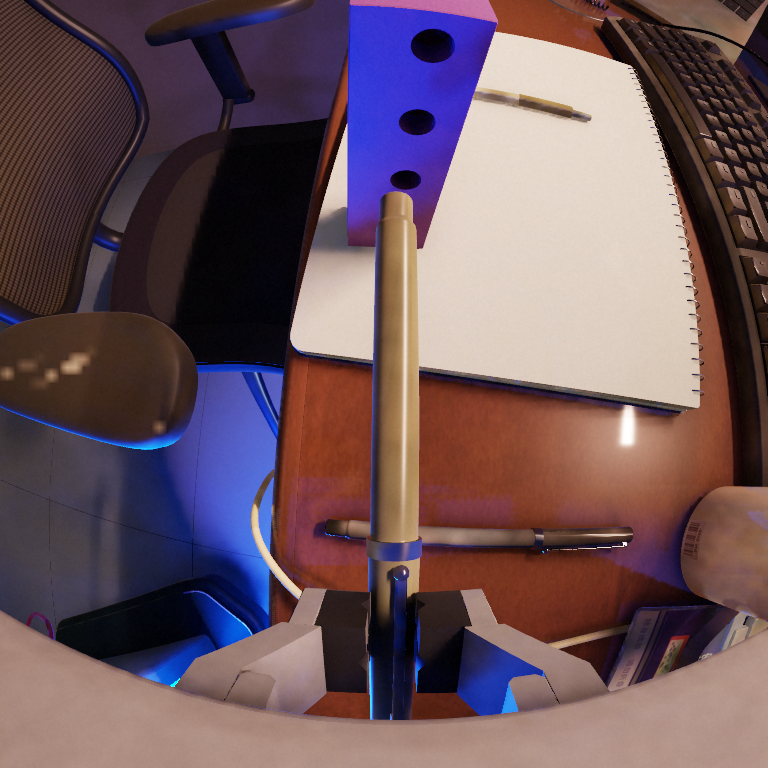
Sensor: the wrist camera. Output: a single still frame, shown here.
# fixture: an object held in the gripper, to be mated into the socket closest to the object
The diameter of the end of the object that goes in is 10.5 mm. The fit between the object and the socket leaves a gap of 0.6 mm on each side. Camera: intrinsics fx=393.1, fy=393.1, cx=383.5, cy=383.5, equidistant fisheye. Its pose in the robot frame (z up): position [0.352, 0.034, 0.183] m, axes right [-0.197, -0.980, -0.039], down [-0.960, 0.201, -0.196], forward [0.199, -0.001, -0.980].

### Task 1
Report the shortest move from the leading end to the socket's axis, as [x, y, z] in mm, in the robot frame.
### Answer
[-1.4, -6.9, 0.2]
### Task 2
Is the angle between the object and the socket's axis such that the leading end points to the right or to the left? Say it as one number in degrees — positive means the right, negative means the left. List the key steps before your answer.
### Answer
Leading end at (396, 200)
50 mm back along its center line: (395, 378)
If it were straight, that would be at (396, 378)
The difference has a component of 0.6 px to the left
At about 4.38 px/mm, that's 0.6 / 4.38 = 0.1 mm
Its tail end leans asin(0.1 / 50) = 0° that way
=> 0
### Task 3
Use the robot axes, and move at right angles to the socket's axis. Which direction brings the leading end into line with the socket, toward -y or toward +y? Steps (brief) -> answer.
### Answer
Move to the right ≈ 7.0 mm, along [-0.21, -0.98, 0.03]
Move further from the camera ≈ 0.0 mm, along [-0.01, -0.03, -1.00]
y: 7.0 × -0.98 + 0.0 × -0.03 = -6.9 mm
=> -y
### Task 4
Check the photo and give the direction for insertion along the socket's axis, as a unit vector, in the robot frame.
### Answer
[0.98, -0.21, 0.00]
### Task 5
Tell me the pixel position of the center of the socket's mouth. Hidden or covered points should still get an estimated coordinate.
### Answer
(417, 122)
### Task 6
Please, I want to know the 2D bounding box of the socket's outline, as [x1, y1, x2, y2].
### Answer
[398, 109, 435, 135]
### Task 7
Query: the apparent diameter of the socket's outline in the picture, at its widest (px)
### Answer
37 px
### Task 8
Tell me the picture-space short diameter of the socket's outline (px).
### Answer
26 px
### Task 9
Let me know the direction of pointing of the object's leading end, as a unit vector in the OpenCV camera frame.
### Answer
[0.01, -0.98, 0.20]
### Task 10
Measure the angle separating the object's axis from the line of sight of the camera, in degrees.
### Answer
52°
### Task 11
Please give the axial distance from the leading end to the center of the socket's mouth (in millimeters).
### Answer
33.4 mm
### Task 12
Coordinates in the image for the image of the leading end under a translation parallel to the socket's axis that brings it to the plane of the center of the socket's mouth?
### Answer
(395, 123)
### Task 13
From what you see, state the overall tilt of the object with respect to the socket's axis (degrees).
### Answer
0°
